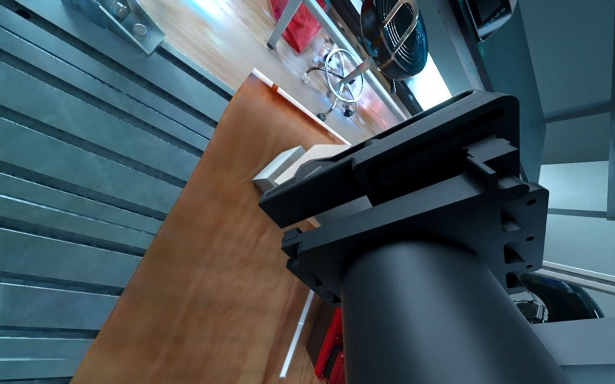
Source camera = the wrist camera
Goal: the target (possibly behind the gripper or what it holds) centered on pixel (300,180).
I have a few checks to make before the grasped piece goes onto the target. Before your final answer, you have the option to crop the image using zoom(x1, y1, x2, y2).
zoom(220, 100, 370, 250)
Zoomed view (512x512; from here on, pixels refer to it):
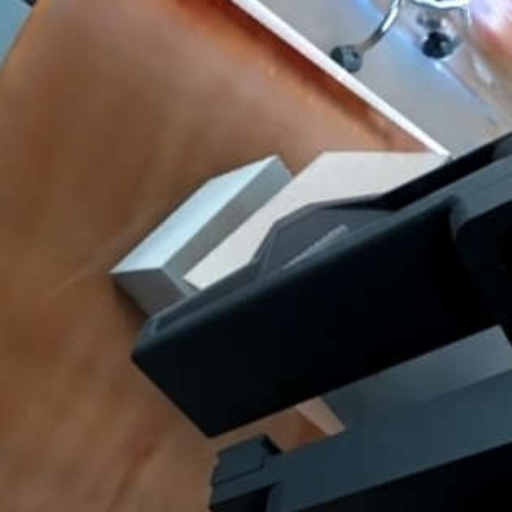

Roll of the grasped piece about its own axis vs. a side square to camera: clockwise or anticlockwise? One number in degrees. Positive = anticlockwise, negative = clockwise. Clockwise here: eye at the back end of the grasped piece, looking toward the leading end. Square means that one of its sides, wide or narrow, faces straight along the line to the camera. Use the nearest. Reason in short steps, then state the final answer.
Across its leading end, its midline runs from (240, 346) to (371, 224)
Square to the camera, that would run from (273, 368) to (342, 198)
So it's rolled about 28° clockwise
So: -28

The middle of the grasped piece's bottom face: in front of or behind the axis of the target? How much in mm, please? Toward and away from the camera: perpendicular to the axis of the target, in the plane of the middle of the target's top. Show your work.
Leading end at (307, 283), target at (273, 273)
Gap along the axis ≈ 22.3 mm
Pushed straight on, it lands at (273, 284)
Its miss has a component of 0.9 px toward the viewer
Scale that way ≈ 2.49 px/mm
Offset = 0.9 / 2.49 = 0.4 mm
So: in front, 0.4 mm

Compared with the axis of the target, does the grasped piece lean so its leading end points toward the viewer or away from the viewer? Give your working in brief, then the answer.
Leading end at (307, 283)
10 mm back along its center line: (322, 289)
If it were straight, that would be at (325, 283)
The difference has a component of 2.6 px toward the viewer
At about 2.71 px/mm, that's 2.6 / 2.71 = 1.0 mm
Its back end leans asin(1.0 / 10) = 6° that way, so its leading end points away from the viewer
So: away

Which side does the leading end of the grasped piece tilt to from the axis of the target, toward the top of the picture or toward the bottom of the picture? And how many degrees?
up, 11 deg

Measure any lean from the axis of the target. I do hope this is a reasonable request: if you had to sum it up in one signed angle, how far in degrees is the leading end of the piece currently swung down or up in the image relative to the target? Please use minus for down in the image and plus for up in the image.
+11°
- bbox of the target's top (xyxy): [157, 153, 369, 393]
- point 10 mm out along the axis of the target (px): (288, 272)
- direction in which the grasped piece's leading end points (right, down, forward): [-0.44, -0.23, 0.87]
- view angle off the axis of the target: 30 deg
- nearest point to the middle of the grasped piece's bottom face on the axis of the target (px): (308, 271)
